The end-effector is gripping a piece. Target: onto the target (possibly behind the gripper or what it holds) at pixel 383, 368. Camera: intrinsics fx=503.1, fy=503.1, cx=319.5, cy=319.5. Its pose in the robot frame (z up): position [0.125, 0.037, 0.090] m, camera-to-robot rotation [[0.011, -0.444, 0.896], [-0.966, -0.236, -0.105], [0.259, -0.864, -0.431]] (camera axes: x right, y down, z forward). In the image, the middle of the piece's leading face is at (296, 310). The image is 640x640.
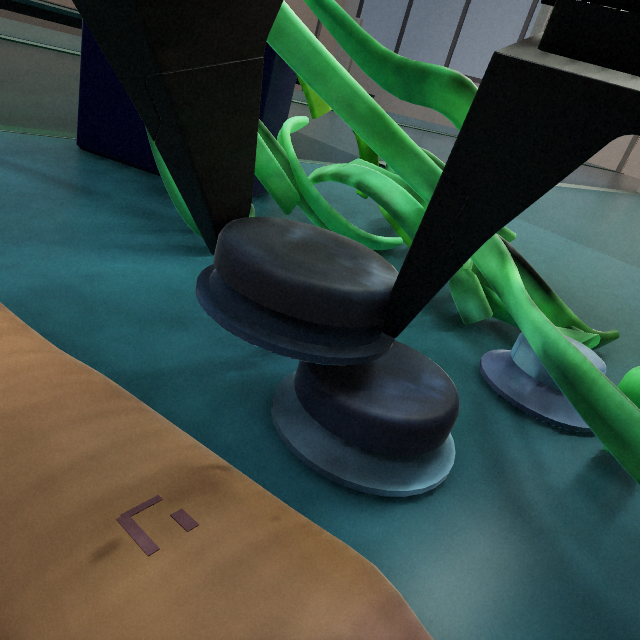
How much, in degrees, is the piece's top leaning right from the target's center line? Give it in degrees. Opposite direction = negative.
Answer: 1
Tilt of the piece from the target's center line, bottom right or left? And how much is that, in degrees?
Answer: 1° left
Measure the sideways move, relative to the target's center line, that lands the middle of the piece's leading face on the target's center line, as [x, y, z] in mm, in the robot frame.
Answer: [-5.0, -27.8, 0.0]
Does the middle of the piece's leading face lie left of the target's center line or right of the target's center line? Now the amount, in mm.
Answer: 28 mm left
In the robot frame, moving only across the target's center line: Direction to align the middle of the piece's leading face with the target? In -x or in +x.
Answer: -x
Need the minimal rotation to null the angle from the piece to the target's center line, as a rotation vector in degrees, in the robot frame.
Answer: [-2, -1, 0]
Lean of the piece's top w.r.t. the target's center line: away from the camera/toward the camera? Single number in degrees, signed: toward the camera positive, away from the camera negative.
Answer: -1
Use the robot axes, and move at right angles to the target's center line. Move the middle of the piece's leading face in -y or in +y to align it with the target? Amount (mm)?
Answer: 28 mm -y
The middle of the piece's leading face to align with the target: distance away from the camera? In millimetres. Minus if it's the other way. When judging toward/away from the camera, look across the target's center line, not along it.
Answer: 0
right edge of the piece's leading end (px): (392, 343)
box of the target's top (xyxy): [306, 327, 460, 421]
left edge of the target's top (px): (307, 343)
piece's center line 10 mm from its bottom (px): (306, 278)
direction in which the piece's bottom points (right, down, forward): [-0.29, 0.87, 0.41]
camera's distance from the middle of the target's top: 14.4 cm
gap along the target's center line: 9 mm
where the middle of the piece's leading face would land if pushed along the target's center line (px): (289, 337)
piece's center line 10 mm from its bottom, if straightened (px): (305, 278)
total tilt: 2°
